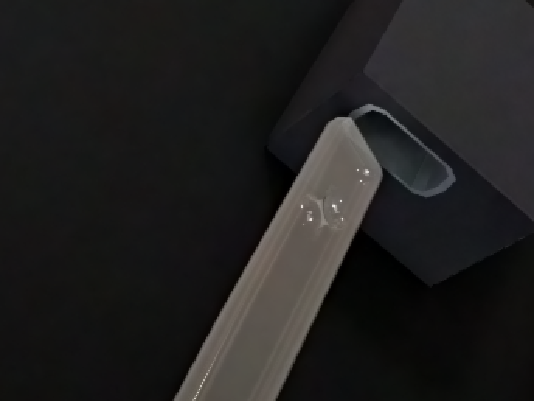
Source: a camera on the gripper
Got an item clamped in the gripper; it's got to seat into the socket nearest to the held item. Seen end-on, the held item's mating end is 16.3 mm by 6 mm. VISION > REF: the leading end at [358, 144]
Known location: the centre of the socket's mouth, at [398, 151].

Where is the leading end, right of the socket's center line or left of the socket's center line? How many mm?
8 mm left

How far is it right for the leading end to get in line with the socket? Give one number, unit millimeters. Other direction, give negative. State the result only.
8
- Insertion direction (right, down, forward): [0.35, -0.55, 0.76]
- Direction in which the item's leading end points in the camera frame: [0.30, -0.46, 0.83]

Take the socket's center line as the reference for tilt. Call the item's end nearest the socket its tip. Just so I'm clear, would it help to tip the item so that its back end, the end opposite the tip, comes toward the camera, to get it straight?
No
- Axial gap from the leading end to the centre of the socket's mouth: 3 mm
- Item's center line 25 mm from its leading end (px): [312, 230]
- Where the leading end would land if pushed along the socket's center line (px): [364, 133]

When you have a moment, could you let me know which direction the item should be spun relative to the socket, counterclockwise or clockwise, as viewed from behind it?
Counterclockwise
